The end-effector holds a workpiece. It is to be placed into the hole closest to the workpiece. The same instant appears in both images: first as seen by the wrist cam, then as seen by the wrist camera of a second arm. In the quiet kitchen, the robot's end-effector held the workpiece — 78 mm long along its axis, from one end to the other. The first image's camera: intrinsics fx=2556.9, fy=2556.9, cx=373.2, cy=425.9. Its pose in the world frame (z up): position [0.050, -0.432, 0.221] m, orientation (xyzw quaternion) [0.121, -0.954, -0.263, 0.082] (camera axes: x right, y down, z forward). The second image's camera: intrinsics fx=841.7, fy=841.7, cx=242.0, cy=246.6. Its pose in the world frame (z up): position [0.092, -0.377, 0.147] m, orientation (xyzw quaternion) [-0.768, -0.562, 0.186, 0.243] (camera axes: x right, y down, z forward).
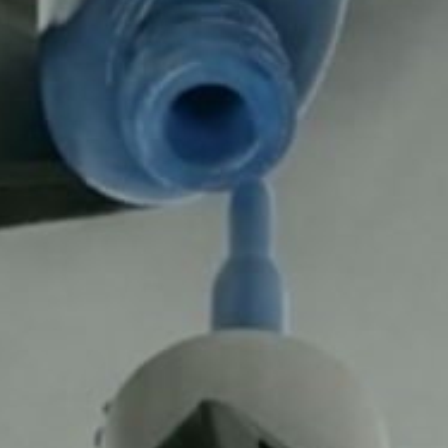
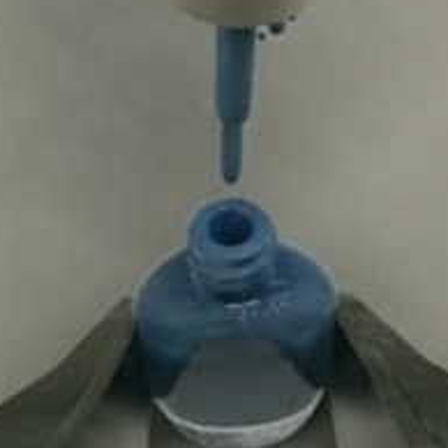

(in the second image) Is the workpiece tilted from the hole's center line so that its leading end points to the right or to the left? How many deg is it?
2° left
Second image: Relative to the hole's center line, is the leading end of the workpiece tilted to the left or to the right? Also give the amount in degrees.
2° left
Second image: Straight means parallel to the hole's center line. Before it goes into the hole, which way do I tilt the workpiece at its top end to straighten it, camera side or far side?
Far side
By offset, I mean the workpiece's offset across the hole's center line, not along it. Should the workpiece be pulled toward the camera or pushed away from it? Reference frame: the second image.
pulled
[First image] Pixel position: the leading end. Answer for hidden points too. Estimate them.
(251, 184)
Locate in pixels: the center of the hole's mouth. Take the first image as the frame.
(209, 126)
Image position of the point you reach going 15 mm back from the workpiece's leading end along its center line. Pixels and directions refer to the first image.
(248, 289)
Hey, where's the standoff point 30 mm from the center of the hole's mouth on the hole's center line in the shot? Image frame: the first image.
(229, 334)
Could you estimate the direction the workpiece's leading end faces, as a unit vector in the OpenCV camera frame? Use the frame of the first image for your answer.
[-0.03, -0.53, 0.85]
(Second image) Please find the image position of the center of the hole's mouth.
(230, 227)
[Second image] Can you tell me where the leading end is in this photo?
(230, 181)
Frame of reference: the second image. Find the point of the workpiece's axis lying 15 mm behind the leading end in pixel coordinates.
(233, 104)
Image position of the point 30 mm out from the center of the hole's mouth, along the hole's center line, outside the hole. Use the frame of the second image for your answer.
(224, 58)
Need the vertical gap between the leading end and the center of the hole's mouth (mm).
6
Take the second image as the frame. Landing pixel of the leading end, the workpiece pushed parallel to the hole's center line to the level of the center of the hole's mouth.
(231, 208)
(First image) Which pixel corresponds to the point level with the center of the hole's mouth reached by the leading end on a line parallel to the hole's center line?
(247, 147)
